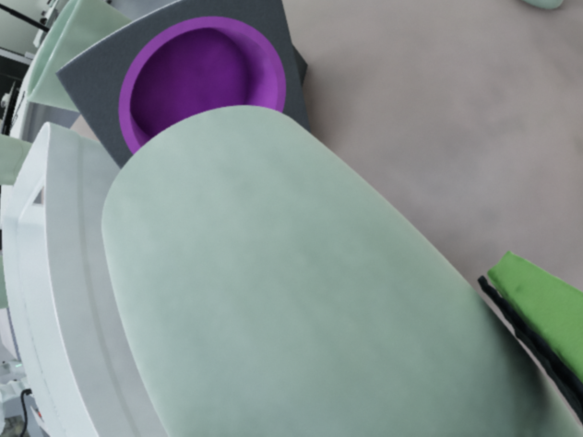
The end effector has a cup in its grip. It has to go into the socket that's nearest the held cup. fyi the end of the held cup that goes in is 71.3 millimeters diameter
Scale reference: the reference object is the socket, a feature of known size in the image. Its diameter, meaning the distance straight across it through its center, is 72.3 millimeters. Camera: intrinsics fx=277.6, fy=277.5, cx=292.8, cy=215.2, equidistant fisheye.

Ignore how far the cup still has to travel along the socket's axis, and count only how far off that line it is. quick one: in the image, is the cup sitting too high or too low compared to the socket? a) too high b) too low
b
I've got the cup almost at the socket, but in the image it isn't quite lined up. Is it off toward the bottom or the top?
bottom
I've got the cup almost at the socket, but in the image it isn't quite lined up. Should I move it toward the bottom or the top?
top
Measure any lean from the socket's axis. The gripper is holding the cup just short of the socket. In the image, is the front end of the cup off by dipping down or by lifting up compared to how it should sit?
up
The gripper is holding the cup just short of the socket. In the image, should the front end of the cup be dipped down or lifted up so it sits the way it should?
down
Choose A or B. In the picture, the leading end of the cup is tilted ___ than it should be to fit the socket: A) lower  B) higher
B
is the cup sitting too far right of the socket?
no
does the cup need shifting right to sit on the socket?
yes
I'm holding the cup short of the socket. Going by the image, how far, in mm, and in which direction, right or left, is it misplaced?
18.9 mm, left
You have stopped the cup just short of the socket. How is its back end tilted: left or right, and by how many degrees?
Right, 3°
